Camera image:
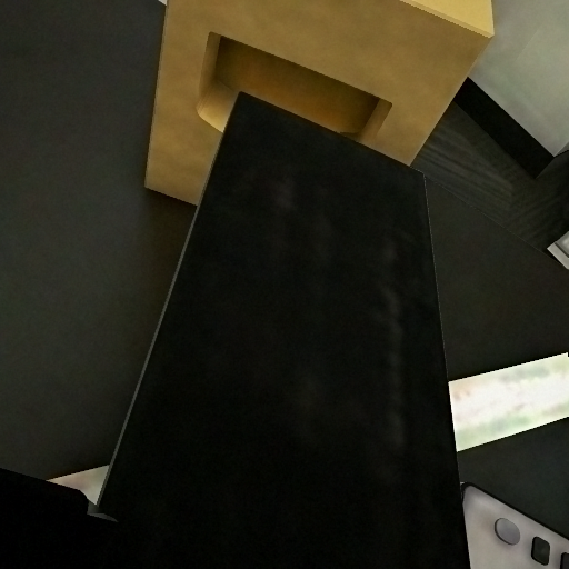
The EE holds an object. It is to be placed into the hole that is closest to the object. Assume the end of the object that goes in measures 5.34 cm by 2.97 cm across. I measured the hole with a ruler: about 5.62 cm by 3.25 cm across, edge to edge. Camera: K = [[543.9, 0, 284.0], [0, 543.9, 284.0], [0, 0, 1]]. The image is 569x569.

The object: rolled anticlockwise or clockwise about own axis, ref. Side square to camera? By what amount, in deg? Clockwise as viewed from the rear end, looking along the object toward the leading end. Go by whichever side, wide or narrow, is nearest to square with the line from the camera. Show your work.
Across its leading end, its midline runs from (221, 135) to (396, 209)
Square to the camera, that would run from (217, 161) to (408, 185)
So it's rolled about 19° clockwise
Final answer: 19° clockwise
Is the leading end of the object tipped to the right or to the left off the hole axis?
left
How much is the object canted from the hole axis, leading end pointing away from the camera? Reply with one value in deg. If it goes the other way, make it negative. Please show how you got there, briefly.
Leading end at (312, 173)
50 mm back along its center line: (295, 308)
If it were straight, that would be at (276, 319)
The difference has a component of 14.3 px nearer to the camera
At about 2.64 px/mm, that's 14.3 / 2.64 = 5.4 mm
Its rear end leans asin(5.4 / 50) = 6° that way, so its leading end points further from the camera
Final answer: 6
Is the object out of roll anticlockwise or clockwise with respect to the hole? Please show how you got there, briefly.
Across its leading end, its midline runs from (221, 135) to (396, 209)
Matched to the hole, that would run from (219, 142) to (400, 203)
So it's rolled about 5° clockwise
Final answer: clockwise
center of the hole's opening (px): (287, 112)
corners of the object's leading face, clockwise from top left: (240, 87), (425, 170), (371, 243), (206, 176)
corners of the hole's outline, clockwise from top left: (209, 29), (394, 102), (351, 180), (191, 120)
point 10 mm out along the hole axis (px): (280, 131)
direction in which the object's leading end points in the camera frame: [0.11, -0.72, 0.69]
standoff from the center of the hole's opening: 26.3 mm
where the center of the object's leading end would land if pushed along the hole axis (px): (326, 118)
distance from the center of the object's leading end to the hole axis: 12.2 mm
